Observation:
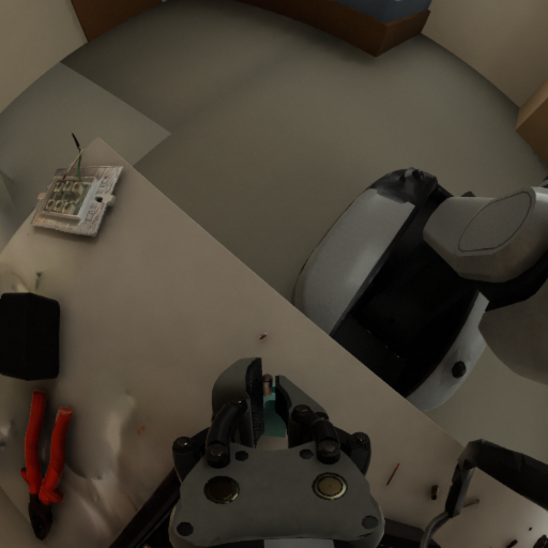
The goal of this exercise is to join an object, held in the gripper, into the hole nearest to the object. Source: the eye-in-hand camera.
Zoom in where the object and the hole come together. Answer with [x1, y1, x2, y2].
[220, 340, 330, 450]
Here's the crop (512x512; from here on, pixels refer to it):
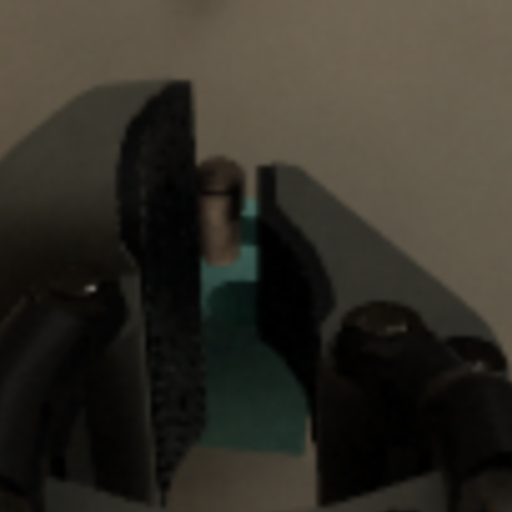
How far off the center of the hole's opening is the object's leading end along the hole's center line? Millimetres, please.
9 mm
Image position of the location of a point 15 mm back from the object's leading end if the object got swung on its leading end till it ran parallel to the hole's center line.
(224, 175)
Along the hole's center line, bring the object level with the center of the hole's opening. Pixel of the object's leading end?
(217, 303)
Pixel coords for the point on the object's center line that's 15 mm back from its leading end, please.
(218, 175)
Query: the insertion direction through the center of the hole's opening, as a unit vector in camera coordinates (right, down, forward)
[-0.05, 0.97, 0.25]
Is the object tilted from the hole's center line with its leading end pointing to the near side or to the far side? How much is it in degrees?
0 deg
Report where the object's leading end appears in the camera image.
(220, 257)
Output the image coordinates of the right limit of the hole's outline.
(279, 305)
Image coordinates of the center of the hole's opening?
(242, 303)
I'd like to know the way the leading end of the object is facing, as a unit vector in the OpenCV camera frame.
[0.01, 0.97, 0.25]
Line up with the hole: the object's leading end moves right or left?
Right
